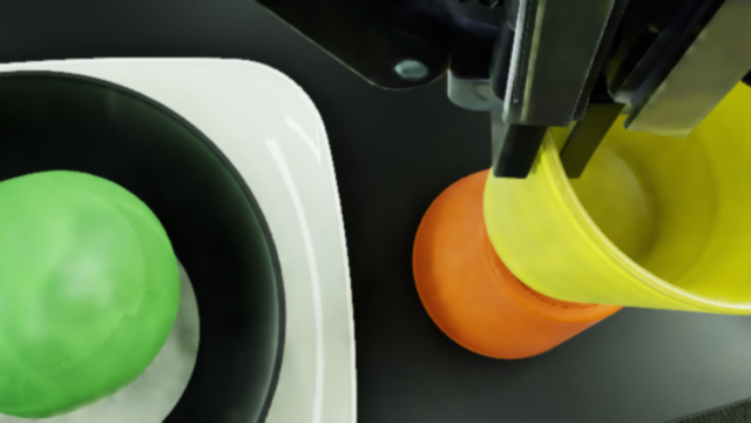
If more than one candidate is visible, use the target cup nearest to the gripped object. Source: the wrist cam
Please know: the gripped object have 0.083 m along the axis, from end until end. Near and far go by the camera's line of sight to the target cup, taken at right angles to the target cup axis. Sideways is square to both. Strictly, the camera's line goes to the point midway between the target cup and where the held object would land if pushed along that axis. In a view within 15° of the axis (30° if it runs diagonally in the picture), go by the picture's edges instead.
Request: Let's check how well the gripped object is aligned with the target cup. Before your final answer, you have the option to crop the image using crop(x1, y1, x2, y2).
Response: crop(351, 23, 751, 423)
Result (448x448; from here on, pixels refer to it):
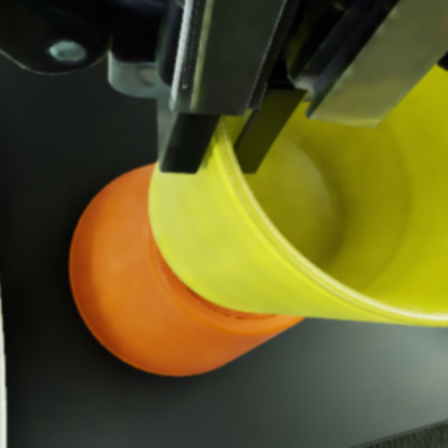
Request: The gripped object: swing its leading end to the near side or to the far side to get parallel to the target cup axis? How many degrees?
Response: far side, 5°
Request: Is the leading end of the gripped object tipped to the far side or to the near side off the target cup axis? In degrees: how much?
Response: near side, 5°
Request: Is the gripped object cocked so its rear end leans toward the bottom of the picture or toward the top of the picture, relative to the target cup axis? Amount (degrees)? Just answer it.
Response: up, 1°
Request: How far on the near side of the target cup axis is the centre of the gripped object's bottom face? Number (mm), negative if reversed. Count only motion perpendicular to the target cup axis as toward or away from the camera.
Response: +1
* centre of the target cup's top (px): (247, 236)
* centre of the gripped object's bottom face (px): (246, 210)
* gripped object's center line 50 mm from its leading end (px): (335, 157)
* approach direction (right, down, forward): [-0.08, 0.17, 0.98]
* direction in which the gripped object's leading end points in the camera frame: [-0.14, 0.22, 0.96]
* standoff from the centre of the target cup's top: 11 mm
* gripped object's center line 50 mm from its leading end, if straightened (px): (322, 169)
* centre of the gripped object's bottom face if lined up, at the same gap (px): (261, 230)
